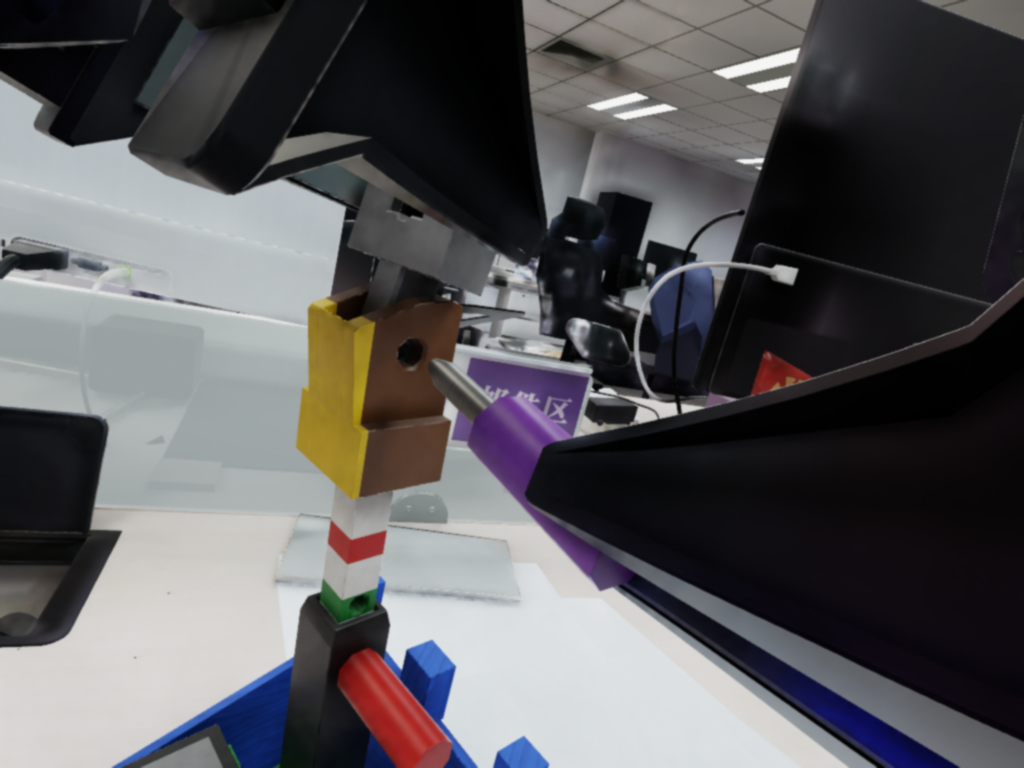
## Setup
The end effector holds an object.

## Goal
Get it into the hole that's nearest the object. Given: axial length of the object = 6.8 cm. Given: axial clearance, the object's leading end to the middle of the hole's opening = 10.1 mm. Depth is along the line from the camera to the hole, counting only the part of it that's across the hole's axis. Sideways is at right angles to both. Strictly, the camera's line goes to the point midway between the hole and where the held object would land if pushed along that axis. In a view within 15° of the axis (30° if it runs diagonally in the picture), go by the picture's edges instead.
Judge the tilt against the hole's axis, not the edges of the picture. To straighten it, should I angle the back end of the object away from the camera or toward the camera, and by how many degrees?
Away from the camera, 4 degrees
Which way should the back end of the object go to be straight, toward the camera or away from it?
Away from the camera, by 4°.
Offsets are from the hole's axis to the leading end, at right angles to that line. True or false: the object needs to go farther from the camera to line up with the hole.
True
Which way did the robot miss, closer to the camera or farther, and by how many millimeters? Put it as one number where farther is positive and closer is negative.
-0.7 mm
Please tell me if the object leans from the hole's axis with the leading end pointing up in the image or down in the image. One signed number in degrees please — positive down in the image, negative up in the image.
-10
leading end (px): x=434, y=364
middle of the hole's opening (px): x=412, y=353
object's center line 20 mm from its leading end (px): x=476, y=404
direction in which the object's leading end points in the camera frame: [-0.55, -0.46, 0.70]
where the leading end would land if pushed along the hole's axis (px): x=410, y=352
